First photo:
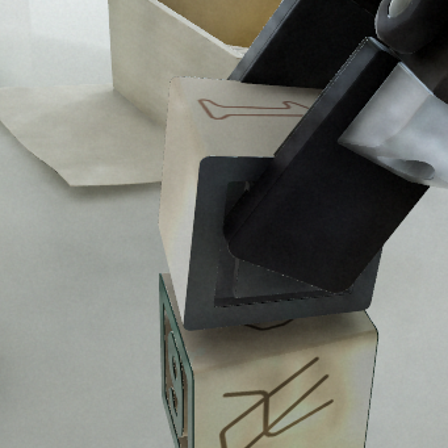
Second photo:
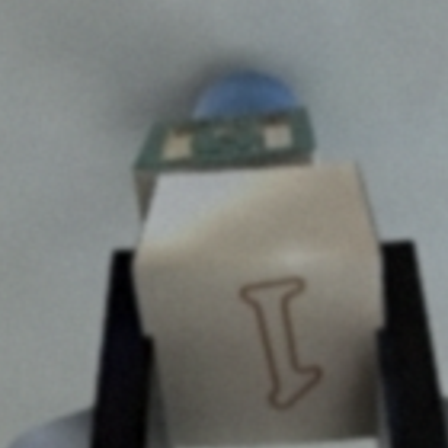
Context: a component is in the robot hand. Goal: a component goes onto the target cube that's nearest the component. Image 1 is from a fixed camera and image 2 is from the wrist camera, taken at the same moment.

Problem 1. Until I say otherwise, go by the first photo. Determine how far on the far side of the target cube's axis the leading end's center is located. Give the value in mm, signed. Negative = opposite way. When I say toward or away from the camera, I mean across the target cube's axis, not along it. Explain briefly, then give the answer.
The first photo: leading end at [262, 269], target cube at [268, 300]
The second photo: leading end at [265, 253], target cube at [235, 247]
Let g be the gap along the axis, d the offset away from the first photo's camera, and s the offset to the right in the first photo
s ≈ -1.1 mm
In the first photo it looks 5.7 mm out along the axis: 0.8 g + 0.6 d = 5.7
In the second photo it looks 4.8 mm across the axis (right is positive): 1.0 d - 0.05 s = 4.8
Solving: g = 3.6 mm, d = 4.7 mm
Answer: 4.7
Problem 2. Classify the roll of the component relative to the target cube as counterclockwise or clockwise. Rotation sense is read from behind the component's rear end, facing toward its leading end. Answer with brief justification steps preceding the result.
Across its leading end, its midline runs from [168, 275] to [343, 263]
Matched to the target cube, that would run from [169, 277] to [343, 261]
So it's rolled about 2° clockwise
Answer: clockwise
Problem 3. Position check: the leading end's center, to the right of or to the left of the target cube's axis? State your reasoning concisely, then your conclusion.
Leading end at [262, 269], target cube at [268, 300]
Gap along the axis ≈ 3.6 mm
Pushed straight on, it lands at [261, 285]
Its miss has a component of 6.6 px left
Scale that way ≈ 5.97 px/mm
Offset = 6.6 / 5.97 = 1.1 mm
Answer: left
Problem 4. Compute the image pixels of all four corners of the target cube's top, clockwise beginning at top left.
[157, 270], [325, 244], [380, 330], [191, 375]
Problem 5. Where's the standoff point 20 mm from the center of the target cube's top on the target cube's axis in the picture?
[271, 203]
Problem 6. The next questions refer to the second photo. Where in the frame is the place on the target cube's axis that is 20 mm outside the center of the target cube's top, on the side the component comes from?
[230, 299]
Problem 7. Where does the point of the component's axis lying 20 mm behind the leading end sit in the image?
[263, 320]
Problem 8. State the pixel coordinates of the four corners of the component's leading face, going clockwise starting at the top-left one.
[158, 172], [357, 158], [366, 324], [182, 336]
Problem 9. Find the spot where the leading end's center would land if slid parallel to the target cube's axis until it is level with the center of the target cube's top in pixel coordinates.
[265, 245]
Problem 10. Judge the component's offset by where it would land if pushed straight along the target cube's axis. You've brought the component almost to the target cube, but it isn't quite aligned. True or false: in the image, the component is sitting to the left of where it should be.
False
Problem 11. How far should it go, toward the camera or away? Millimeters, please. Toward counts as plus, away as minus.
-0.6 mm
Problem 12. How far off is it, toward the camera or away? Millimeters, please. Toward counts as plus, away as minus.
+0.6 mm
